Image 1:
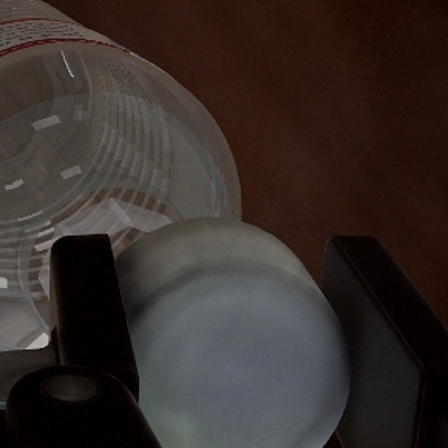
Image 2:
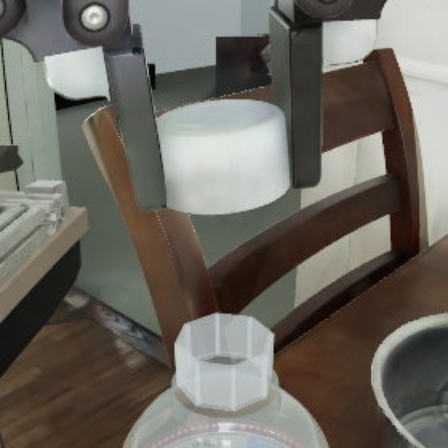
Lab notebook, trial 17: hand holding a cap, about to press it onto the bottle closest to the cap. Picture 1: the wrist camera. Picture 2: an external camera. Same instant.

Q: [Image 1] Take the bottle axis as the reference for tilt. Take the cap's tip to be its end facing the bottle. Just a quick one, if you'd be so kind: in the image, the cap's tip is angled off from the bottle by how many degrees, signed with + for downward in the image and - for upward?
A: -2°

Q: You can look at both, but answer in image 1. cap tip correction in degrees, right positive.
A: -6

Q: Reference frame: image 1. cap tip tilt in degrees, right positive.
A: 6

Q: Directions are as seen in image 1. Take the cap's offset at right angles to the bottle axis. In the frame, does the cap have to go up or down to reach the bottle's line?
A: It has to go down in the frame.

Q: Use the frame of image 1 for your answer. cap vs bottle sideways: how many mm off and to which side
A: 0.8 mm, right

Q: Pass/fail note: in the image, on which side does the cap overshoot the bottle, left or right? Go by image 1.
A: Right

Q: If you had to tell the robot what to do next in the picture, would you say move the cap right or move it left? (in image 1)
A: I'd say move it left.
